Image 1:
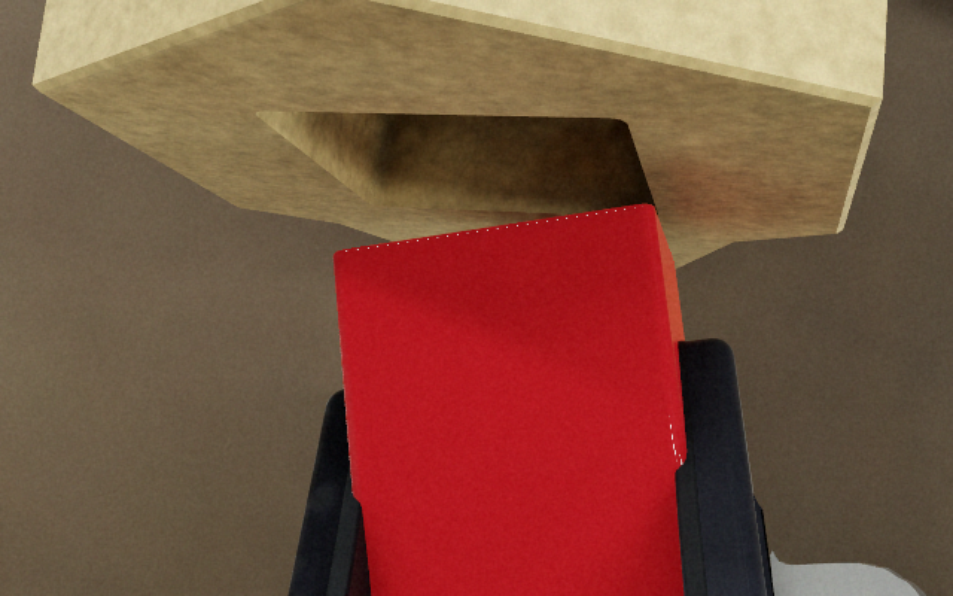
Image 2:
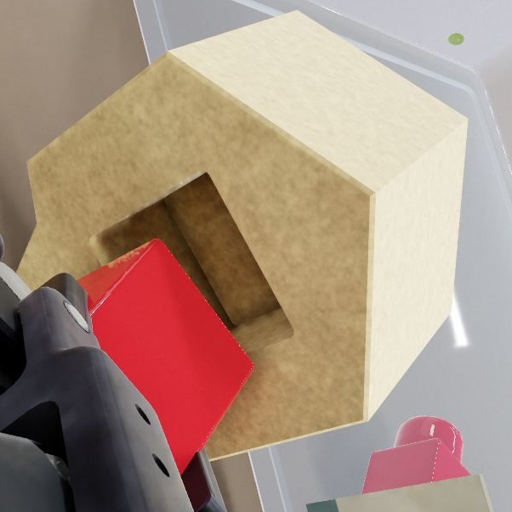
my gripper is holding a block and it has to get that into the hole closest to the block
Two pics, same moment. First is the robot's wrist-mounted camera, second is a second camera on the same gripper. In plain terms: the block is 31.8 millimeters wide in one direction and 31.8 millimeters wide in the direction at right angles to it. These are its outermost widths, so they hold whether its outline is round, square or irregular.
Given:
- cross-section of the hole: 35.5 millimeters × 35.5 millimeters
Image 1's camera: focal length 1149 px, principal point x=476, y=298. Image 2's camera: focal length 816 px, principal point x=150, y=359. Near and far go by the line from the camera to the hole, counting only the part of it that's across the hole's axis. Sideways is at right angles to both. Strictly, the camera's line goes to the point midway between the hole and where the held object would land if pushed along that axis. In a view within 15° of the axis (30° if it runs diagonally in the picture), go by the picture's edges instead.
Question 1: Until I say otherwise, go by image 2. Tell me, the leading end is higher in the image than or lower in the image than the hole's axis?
Lower
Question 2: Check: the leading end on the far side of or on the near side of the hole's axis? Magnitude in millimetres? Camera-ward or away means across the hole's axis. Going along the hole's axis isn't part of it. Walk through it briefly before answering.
Image 2: leading end at x=154, y=326, hole at x=185, y=284
Image 1: leading end at x=518, y=255, hole at x=476, y=169
Let g be the gap along the axis, d the offset away from image 2's camera, and s the offset downward in image 2
s ≈ 3.2 mm
In image 2 it looks 9.9 mm out along the axis: 0.65 g + 0.76 d - 0.01 s = 9.9
In image 1 it looks 8.7 mm out along the axis: 0.96 g + 0.24 d - 0.11 s = 8.7
Solving: g = 7.8 mm, d = 6.4 mm
Answer: 6.4 mm to the far side
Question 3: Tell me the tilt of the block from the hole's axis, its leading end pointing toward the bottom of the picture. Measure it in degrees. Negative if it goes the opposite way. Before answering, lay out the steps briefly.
Leading end at x=154, y=326
10 mm back along its center line: x=129, y=357
If it were straight, that would be at x=125, y=348
The difference has a component of 9.9 px toward the bottom of the picture
At about 5.22 px/mm, that's 9.9 / 5.22 = 1.9 mm
Its back end leans asin(1.9 / 10) = 11° that way, so its leading end points toward the top of the picture
Answer: -11
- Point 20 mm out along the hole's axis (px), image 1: x=456, y=358
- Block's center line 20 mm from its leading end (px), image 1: x=538, y=440
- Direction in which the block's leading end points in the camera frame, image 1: [-0.10, -0.98, 0.16]
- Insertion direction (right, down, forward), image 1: [0.10, -0.98, 0.16]
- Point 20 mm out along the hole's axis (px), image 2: x=127, y=325
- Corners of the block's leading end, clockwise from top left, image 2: x=59, y=289, x=159, y=235, x=257, y=367, x=149, y=401
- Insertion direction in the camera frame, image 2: [0.56, -0.44, 0.70]
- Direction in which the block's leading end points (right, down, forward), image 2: [0.48, -0.61, 0.63]
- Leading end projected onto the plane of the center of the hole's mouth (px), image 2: x=175, y=311
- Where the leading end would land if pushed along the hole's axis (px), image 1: x=524, y=186
